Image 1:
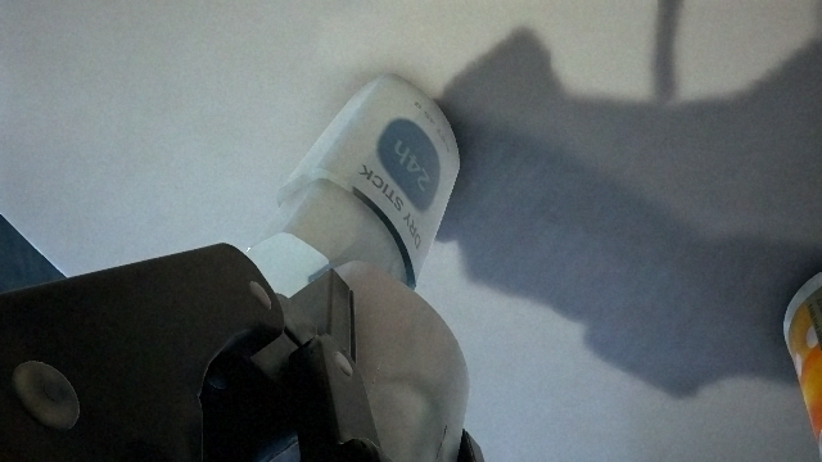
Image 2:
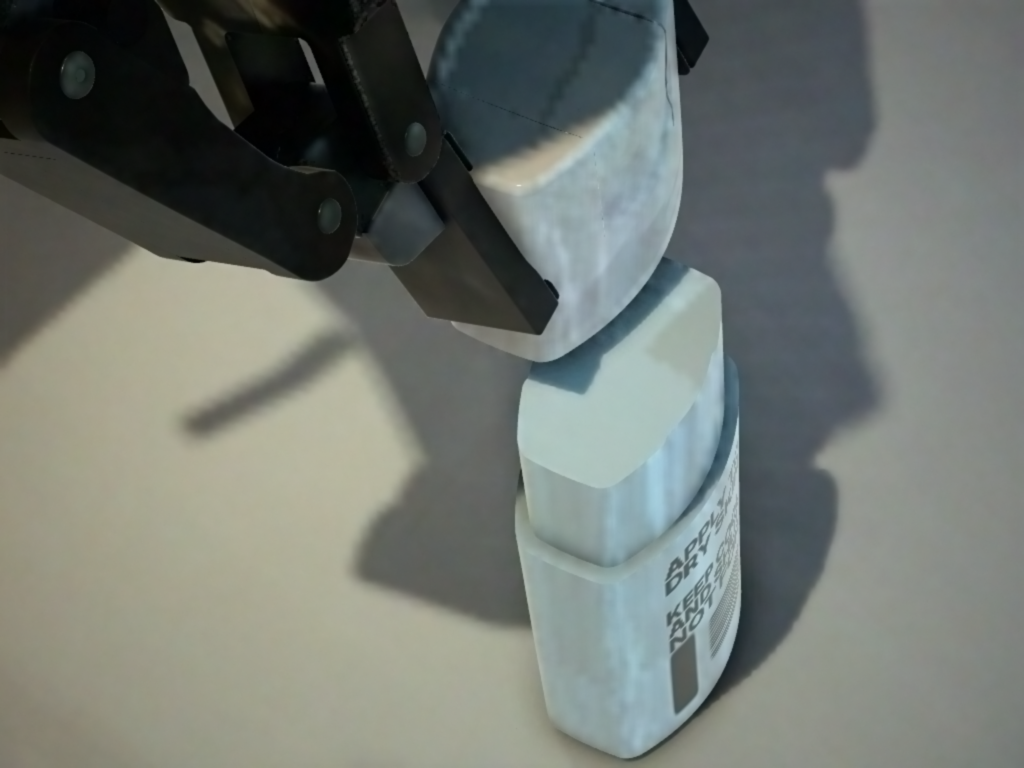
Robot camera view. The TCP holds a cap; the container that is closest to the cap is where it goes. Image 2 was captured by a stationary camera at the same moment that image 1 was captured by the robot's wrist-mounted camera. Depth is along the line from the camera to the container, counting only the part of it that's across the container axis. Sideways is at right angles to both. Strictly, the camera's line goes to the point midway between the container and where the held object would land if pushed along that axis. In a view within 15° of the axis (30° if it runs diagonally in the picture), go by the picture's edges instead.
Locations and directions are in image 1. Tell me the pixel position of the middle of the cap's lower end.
[389, 340]
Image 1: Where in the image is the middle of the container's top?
[313, 303]
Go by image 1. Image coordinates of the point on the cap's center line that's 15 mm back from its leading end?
[373, 386]
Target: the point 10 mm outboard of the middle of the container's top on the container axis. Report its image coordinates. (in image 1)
[299, 329]
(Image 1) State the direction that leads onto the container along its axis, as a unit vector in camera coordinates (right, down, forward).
[0.23, -0.53, 0.82]
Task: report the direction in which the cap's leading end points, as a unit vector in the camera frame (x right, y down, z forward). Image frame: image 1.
[0.21, -0.53, 0.82]
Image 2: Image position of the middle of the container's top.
[619, 365]
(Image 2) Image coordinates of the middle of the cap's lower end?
[566, 231]
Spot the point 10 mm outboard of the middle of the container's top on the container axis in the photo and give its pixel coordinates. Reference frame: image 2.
[616, 331]
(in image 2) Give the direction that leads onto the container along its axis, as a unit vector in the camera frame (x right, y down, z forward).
[0.08, 0.48, 0.87]
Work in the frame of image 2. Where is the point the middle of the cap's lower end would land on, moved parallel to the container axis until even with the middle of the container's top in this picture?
[568, 254]
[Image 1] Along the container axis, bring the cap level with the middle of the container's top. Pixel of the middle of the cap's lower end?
[396, 322]
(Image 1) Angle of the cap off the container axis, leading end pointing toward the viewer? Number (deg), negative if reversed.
-0.6
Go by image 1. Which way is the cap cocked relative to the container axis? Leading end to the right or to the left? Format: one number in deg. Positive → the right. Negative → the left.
-0.9
